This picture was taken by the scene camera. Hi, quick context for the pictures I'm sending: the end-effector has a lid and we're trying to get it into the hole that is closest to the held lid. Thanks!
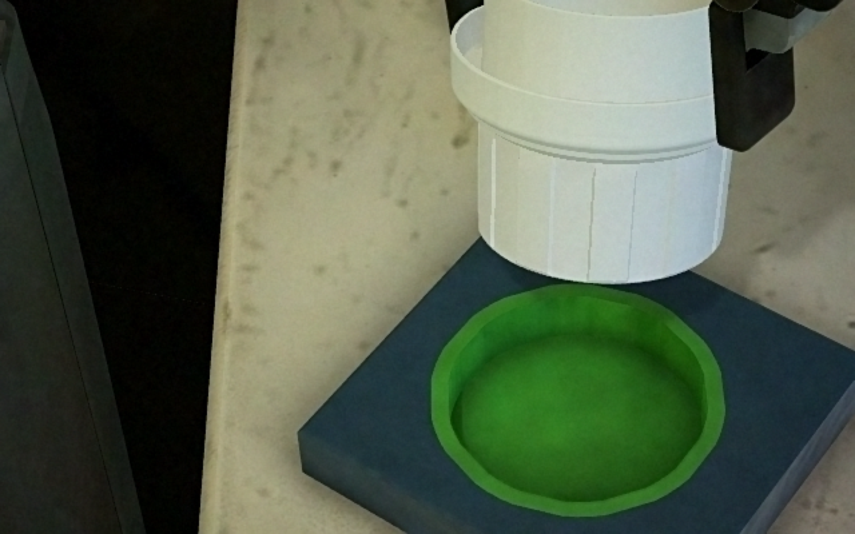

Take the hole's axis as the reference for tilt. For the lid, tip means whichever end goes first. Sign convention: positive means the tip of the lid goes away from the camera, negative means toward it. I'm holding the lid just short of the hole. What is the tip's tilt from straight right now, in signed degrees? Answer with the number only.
-21
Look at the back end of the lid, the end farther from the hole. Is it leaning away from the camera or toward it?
Away
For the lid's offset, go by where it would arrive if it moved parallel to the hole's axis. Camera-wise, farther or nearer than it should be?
Farther
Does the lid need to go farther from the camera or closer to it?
Closer to the camera, by 31.8 mm.
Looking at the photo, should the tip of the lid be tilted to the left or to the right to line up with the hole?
To the right.
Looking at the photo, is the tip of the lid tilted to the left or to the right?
To the left.
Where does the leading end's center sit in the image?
(598, 229)
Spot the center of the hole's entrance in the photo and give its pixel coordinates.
(576, 395)
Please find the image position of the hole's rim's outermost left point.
(446, 390)
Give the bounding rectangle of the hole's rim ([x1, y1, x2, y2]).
[448, 296, 706, 502]
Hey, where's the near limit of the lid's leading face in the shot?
(599, 286)
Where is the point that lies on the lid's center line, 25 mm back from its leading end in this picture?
(604, 133)
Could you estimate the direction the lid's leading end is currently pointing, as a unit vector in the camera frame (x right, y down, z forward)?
[-0.02, 0.89, 0.46]
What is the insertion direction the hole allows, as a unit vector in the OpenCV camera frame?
[0.04, 0.66, 0.75]
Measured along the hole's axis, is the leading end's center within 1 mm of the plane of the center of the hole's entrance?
No
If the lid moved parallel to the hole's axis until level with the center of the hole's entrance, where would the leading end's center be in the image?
(596, 293)
